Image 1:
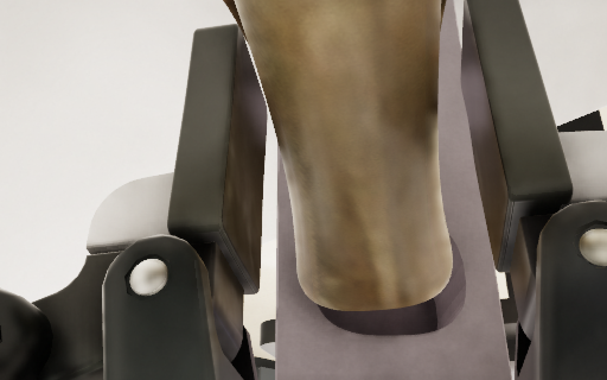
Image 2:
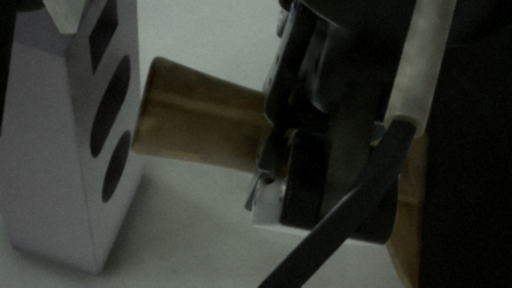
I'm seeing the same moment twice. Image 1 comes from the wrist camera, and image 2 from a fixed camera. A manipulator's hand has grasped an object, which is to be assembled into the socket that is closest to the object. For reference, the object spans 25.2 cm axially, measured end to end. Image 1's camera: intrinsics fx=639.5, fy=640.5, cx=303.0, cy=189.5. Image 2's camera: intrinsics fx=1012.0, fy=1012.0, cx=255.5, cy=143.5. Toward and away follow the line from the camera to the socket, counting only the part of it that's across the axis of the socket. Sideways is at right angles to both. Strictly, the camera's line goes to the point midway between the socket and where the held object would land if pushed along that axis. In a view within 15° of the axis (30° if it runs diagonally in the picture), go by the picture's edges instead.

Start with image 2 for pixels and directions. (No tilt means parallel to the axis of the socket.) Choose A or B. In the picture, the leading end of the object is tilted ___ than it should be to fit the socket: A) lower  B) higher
A
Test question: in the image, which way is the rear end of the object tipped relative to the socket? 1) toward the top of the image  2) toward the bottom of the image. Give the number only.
1
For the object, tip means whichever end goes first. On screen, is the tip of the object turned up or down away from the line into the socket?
down
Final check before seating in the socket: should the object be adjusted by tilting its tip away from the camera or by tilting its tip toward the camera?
It should be adjusted by tilting its tip 13° away from the camera.
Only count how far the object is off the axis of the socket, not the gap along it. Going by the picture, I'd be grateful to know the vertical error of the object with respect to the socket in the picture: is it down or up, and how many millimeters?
Up, 3.8 mm
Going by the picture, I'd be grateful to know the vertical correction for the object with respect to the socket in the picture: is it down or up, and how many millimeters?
Down, 3.8 mm
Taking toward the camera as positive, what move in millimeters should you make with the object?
2.4 mm
